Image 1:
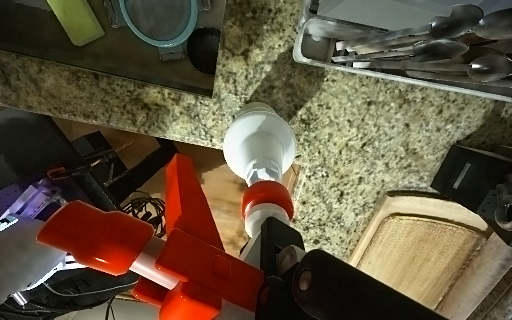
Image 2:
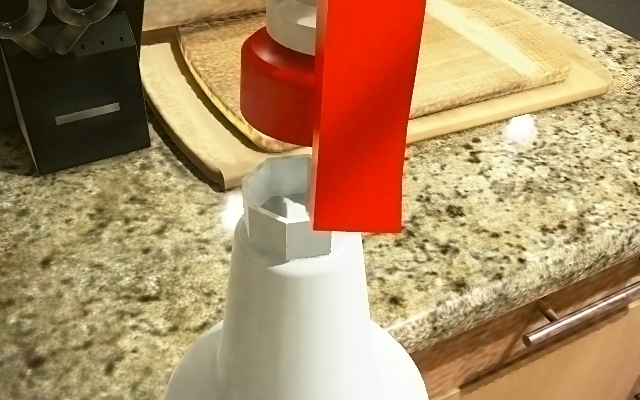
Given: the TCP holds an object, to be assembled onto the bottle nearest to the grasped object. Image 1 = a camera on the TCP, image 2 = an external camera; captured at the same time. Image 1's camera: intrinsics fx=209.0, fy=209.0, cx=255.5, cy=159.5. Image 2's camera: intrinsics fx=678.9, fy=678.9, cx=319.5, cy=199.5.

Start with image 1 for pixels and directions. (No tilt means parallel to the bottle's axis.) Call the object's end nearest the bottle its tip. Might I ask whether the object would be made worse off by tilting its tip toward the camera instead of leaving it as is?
Yes
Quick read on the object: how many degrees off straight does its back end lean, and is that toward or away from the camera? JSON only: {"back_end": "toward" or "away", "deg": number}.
{"back_end": "away", "deg": 4}
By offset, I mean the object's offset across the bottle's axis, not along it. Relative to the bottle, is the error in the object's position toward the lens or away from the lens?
Away from the lens
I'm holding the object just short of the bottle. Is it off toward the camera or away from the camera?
It's off away from the camera.
